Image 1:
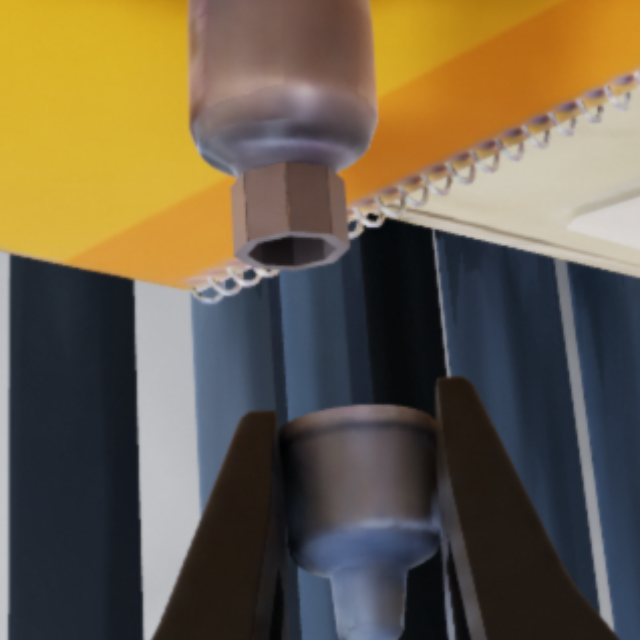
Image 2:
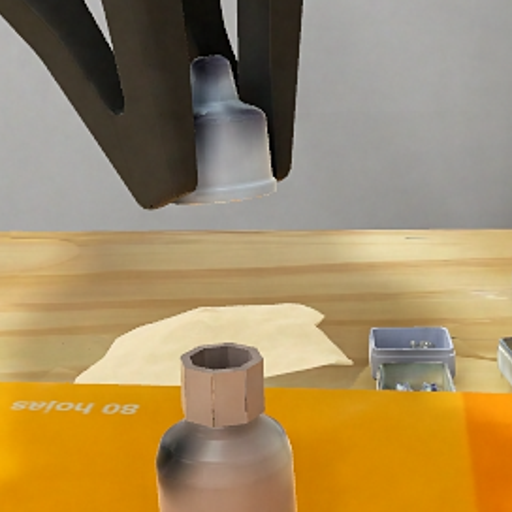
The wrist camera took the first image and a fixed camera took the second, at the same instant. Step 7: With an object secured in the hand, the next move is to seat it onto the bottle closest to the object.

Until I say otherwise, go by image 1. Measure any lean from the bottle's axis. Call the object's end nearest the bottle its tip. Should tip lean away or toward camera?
toward
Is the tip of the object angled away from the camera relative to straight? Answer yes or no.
yes
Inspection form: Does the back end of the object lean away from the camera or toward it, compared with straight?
The back end leans 7° toward the camera.
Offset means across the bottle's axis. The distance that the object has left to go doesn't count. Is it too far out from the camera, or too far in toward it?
Too far in toward the camera, 7 mm.
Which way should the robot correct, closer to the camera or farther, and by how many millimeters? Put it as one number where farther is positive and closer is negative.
+7 mm
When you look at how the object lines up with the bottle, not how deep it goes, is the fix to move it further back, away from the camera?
Yes
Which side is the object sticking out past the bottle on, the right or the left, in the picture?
right
